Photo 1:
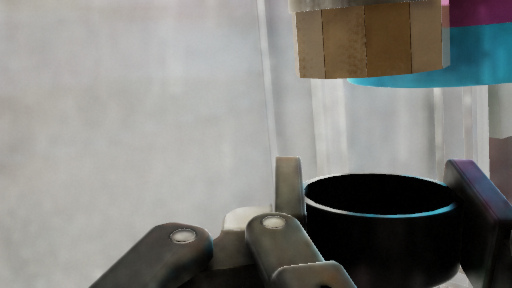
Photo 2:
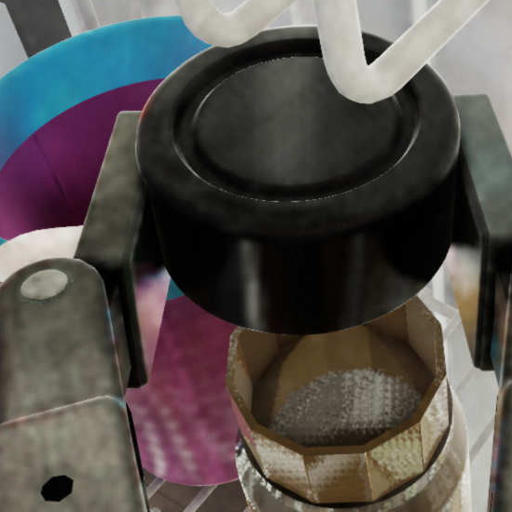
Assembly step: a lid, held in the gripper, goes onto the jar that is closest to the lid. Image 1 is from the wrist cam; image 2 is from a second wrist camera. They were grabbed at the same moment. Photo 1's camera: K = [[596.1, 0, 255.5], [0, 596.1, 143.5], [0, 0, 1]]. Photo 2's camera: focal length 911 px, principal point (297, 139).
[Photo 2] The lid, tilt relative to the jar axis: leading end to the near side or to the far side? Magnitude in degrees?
far side, 1°
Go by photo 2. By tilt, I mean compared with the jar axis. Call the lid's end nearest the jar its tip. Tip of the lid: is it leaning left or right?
Left.
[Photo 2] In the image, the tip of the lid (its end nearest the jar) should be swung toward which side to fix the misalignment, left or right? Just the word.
right
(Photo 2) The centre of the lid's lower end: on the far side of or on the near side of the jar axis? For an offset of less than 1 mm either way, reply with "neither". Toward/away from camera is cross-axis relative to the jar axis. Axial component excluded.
far side
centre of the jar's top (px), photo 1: (371, 70)
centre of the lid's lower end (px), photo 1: (377, 191)
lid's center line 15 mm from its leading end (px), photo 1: (376, 245)
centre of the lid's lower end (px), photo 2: (305, 215)
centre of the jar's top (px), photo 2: (333, 353)
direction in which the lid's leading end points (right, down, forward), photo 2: [0.07, 0.74, 0.67]
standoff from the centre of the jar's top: 32.3 mm
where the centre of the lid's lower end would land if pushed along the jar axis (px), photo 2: (329, 345)
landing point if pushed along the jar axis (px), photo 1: (372, 69)
